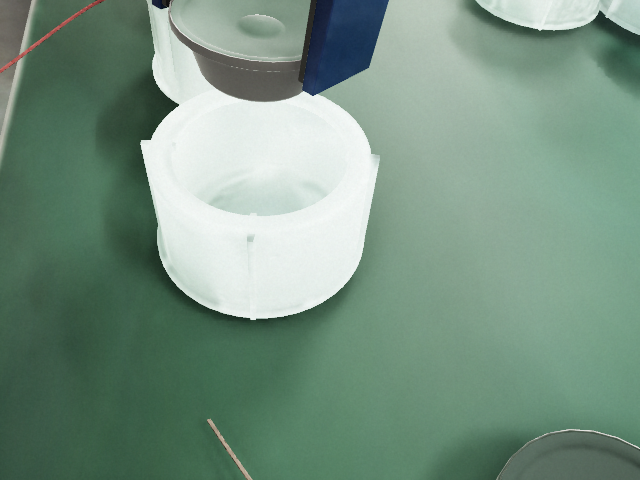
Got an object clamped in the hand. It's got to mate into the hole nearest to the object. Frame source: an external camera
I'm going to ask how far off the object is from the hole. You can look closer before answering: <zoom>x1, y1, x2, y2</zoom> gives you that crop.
<zoom>50, 0, 430, 380</zoom>
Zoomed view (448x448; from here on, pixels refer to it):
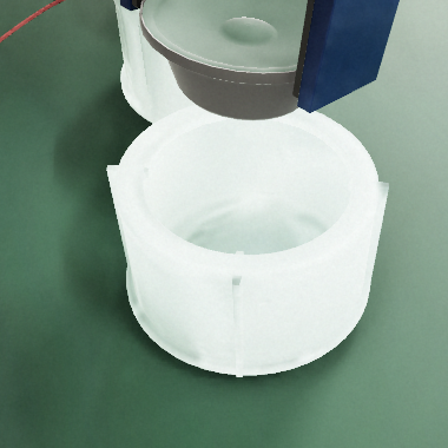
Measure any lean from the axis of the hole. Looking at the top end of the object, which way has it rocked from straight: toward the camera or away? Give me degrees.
Away from the camera, 4°
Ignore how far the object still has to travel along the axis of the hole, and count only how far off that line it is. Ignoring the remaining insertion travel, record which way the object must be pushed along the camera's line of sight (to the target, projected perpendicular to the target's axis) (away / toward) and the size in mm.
Toward, 28.9 mm
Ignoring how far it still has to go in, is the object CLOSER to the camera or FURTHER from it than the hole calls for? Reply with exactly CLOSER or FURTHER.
FURTHER
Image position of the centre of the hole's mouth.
(248, 175)
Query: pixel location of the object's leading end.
(244, 88)
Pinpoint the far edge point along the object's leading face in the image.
(244, 55)
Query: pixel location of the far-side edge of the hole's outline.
(247, 110)
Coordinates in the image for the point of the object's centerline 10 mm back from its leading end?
(246, 53)
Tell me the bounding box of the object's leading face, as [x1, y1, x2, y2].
[179, 55, 307, 125]
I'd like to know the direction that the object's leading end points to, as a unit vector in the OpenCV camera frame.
[-0.13, 0.68, 0.72]
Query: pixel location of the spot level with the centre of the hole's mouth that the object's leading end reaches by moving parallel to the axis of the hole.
(245, 101)
